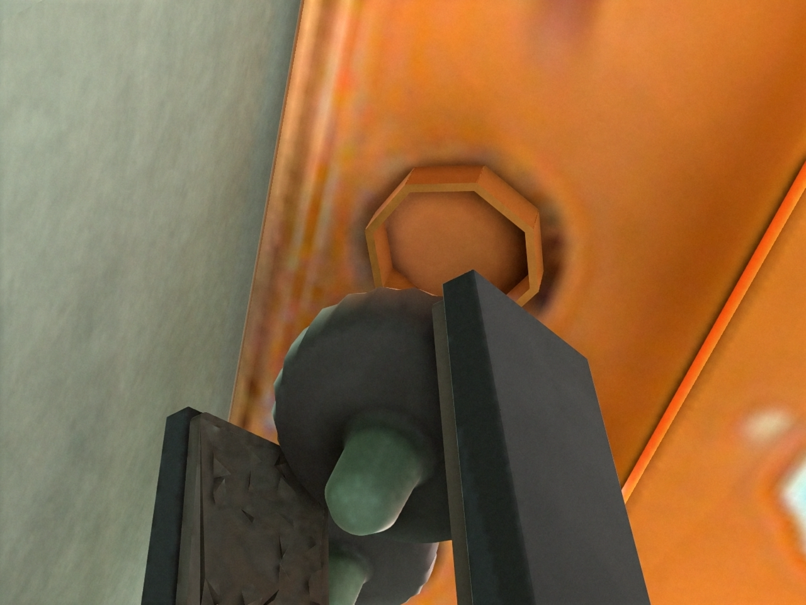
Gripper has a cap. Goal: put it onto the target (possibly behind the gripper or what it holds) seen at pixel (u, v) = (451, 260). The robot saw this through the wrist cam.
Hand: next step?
Tilt the cap's rear end 4° right and 4° to the far side, pivoting on its leading end. Shift the cap 3 mm left. Then push it straight on.
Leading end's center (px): (414, 400)
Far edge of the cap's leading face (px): (377, 491)
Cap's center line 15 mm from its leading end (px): (380, 466)
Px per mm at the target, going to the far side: 5.1
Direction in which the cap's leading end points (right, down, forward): [0.30, -0.45, 0.84]
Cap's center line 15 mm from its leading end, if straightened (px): (386, 475)
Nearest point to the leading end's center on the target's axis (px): (398, 390)
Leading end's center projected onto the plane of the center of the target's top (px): (464, 269)
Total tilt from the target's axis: 6°
